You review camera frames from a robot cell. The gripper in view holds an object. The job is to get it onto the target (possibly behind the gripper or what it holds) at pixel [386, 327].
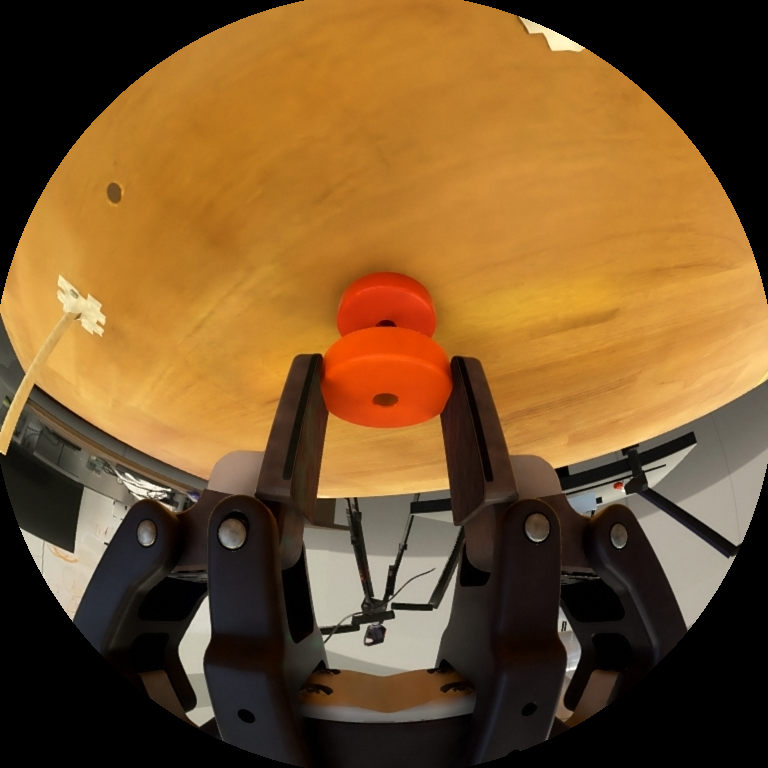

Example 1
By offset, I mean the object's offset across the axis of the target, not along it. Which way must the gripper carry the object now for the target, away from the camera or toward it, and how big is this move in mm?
Away from the camera, 6.8 mm.

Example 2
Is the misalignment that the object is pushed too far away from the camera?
No

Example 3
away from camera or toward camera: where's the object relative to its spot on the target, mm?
toward camera, 6.8 mm
